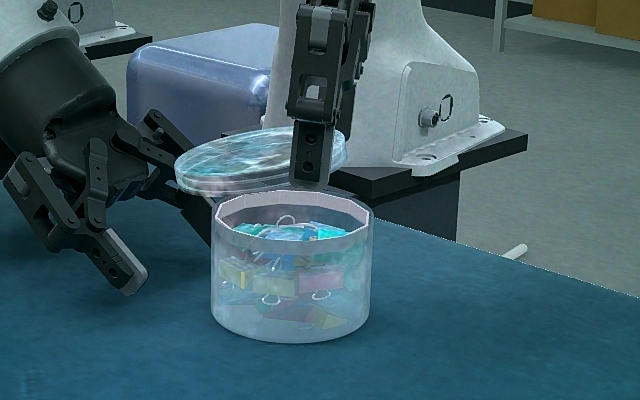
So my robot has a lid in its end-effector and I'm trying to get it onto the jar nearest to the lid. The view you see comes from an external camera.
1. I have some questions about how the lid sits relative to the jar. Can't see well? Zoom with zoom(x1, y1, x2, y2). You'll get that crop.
zoom(150, 30, 480, 360)
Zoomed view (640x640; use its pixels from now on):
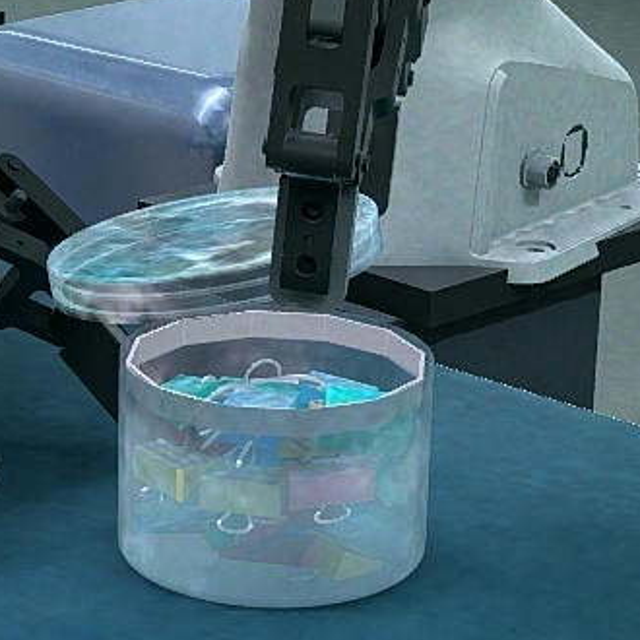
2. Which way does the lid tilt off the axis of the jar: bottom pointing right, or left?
right
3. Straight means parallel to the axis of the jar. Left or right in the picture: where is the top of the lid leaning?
Left
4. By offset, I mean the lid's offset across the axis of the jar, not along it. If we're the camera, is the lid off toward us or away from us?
toward us
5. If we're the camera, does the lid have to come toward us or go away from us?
away from us
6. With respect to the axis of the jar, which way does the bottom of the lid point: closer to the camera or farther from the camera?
closer
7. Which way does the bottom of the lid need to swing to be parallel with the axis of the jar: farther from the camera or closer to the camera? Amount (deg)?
farther, 2 degrees
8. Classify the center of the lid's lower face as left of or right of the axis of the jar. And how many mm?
left, 18.6 mm
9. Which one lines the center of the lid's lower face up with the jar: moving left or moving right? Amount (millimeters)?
right, 18.6 mm
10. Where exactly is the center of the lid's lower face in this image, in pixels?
(218, 270)
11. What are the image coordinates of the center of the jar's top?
(277, 357)
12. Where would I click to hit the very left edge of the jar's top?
(126, 354)
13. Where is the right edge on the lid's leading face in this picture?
(383, 245)
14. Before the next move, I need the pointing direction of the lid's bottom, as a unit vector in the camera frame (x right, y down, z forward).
[0.15, 0.95, 0.28]
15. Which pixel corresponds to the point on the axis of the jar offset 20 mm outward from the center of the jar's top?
(278, 296)
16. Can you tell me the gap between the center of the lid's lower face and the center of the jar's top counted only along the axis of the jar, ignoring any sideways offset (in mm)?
28.9 mm
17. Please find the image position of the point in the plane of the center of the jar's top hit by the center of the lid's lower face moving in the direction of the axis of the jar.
(216, 360)
